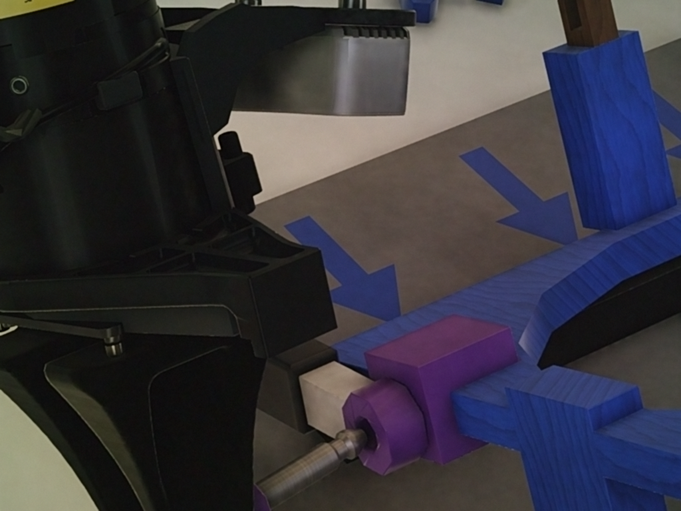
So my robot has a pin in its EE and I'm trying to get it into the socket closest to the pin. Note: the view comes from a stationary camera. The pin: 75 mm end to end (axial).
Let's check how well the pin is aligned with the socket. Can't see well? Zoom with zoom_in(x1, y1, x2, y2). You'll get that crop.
zoom_in(270, 361, 420, 511)
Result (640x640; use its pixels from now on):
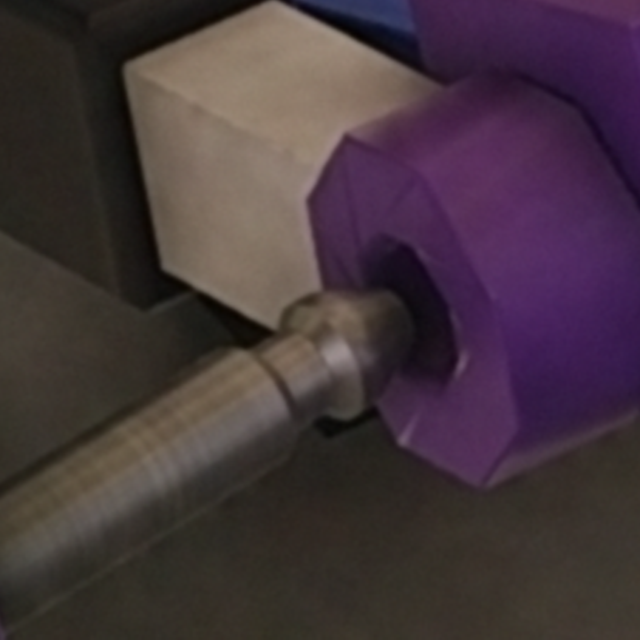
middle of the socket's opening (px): (410, 311)
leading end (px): (395, 315)
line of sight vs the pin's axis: 61 degrees
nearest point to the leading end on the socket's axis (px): (396, 318)
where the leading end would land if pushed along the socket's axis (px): (409, 308)
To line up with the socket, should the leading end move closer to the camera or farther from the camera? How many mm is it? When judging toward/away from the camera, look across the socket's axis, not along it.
0 mm
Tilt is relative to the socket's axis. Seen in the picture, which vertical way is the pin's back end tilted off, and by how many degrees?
Down, 5°
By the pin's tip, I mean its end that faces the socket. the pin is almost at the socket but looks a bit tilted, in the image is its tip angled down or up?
its tip is angled up.
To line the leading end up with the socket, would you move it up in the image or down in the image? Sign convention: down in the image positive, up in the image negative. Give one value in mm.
0
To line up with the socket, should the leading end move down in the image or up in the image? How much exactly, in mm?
0 mm
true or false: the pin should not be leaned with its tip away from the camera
true
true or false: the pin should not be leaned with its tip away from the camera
true
